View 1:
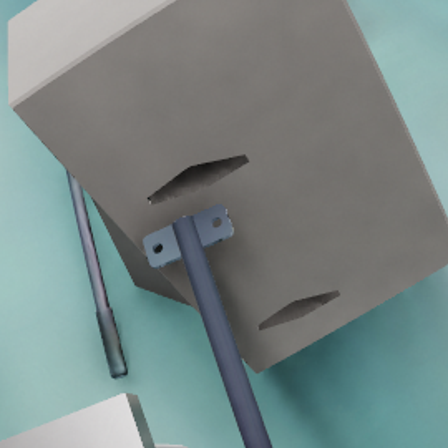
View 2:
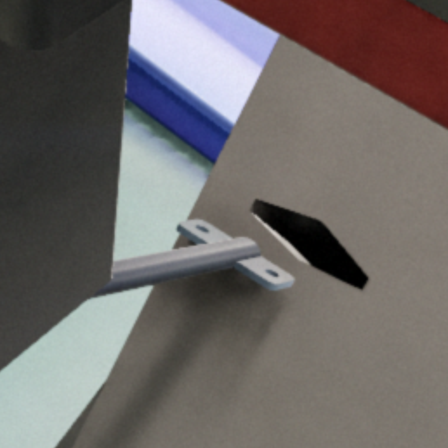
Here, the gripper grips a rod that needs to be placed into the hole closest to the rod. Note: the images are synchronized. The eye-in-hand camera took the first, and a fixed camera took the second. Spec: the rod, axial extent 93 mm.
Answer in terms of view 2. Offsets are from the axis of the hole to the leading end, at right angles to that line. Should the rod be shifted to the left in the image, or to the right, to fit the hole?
It should be shifted to the right.
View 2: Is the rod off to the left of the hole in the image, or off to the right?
It's off to the left.
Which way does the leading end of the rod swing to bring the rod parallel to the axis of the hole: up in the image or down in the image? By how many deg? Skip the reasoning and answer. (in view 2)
down, 15°
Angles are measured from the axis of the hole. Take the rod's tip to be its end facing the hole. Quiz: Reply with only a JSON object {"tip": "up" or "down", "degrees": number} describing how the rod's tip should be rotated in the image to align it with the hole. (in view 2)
{"tip": "down", "degrees": 15}
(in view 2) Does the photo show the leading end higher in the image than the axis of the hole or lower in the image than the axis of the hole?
lower
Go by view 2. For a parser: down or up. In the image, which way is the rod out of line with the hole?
down
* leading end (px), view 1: [182, 220]
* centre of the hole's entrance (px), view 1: [196, 178]
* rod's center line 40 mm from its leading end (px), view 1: [243, 404]
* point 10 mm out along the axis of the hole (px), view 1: [208, 208]
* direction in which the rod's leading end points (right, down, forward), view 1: [-0.32, -0.84, 0.45]
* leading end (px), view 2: [247, 249]
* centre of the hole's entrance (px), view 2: [310, 240]
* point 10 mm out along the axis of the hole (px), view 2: [295, 227]
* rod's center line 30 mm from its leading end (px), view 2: [138, 271]
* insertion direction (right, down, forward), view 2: [0.20, 0.10, 0.98]
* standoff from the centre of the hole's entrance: 2 mm
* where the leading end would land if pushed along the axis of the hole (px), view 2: [251, 252]
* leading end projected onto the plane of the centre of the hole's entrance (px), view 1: [179, 213]
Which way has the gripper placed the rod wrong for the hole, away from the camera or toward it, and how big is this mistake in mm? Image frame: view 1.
Away from the camera, 7 mm.
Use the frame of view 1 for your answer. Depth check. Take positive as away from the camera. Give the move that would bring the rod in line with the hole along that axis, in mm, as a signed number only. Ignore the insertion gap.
-7
